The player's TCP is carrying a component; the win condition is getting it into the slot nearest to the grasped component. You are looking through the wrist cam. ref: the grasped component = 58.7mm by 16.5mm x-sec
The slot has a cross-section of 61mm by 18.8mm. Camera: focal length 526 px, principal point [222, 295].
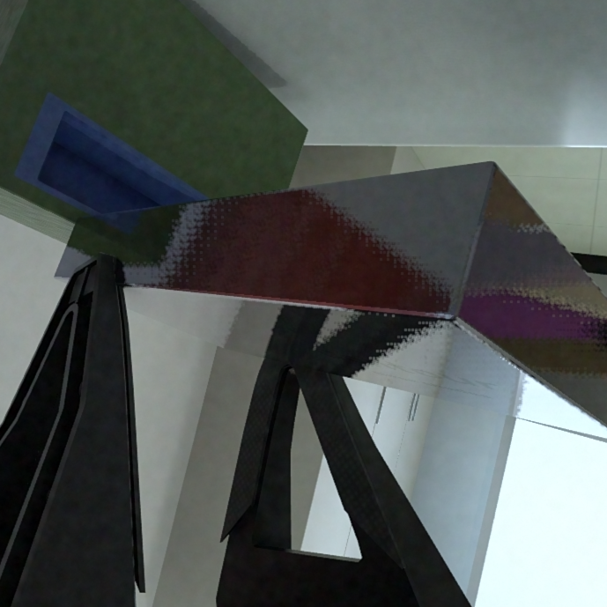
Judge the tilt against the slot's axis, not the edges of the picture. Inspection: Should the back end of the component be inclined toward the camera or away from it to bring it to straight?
The back end should be inclined 6.5° away from the camera.
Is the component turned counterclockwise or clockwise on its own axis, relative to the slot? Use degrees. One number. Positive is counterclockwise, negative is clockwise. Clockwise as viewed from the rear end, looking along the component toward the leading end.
-1.6
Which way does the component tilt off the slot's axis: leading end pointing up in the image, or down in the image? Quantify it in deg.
4.3 deg down
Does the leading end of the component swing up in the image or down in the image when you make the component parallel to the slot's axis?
Up
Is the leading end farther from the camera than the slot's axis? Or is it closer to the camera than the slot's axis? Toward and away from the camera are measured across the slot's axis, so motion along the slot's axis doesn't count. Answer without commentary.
Farther
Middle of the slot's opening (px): [145, 199]
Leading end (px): [160, 290]
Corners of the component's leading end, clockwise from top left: [77, 216], [243, 299], [226, 349], [52, 278]
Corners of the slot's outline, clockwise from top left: [64, 109], [225, 215], [206, 268], [36, 179]
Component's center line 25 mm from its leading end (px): [213, 296]
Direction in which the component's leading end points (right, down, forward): [-0.61, -0.06, 0.79]
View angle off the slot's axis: 35.4 deg
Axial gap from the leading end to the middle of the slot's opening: 8.6 mm
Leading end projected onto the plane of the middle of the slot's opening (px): [142, 286]
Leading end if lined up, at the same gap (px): [163, 200]
